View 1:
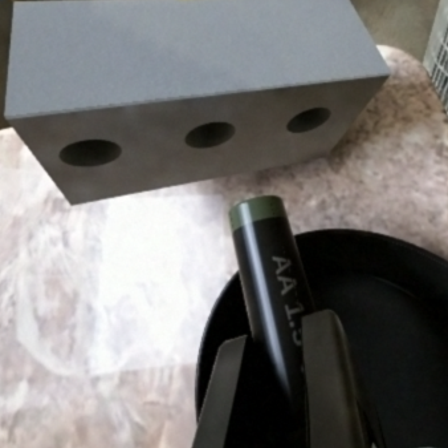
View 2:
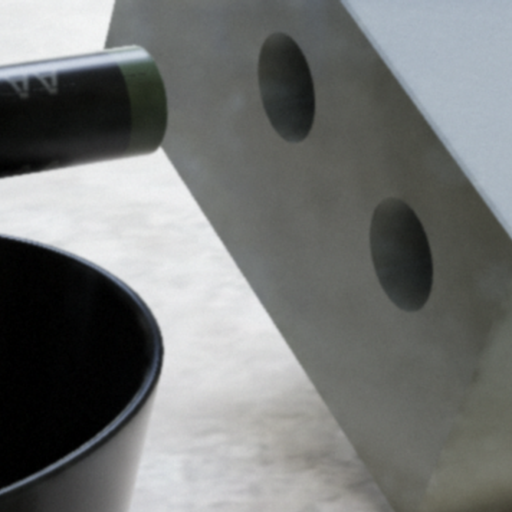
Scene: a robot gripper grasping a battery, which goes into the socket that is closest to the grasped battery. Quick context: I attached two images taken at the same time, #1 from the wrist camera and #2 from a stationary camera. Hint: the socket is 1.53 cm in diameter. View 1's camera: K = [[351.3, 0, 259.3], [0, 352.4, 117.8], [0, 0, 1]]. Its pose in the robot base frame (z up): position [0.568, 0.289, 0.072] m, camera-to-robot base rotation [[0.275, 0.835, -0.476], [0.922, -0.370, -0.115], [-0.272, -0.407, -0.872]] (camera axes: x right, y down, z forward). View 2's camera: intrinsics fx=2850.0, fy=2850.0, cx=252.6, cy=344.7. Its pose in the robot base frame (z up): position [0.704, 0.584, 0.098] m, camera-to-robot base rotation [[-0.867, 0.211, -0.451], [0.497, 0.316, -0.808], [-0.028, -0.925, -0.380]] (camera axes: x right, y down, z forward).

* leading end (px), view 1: (253, 201)
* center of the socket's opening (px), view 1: (210, 135)
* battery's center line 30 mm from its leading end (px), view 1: (288, 339)
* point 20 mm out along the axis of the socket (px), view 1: (225, 199)
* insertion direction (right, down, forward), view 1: [-0.28, -0.84, 0.48]
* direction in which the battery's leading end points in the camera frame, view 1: [-0.25, -0.83, 0.50]
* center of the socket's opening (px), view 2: (286, 87)
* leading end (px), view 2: (152, 98)
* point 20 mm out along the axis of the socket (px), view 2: (156, 113)
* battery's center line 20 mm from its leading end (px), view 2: (10, 119)
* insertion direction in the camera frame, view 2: [0.87, -0.21, 0.45]
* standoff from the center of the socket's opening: 24.8 mm
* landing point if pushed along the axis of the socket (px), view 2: (317, 66)
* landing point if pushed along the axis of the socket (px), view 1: (230, 118)

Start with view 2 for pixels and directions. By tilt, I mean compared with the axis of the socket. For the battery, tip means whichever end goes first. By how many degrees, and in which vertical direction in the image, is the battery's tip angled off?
2° down

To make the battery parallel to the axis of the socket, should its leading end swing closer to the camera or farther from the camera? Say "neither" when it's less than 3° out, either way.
neither

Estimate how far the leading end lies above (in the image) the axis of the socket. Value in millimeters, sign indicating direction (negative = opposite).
2.0

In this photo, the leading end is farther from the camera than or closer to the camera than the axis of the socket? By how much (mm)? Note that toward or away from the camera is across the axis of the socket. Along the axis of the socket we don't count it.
closer, 9.6 mm

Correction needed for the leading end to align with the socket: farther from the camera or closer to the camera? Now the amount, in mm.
farther, 9.6 mm

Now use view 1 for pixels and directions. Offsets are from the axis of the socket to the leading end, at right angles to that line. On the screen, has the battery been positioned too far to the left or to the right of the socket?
It has been positioned too far to the right.
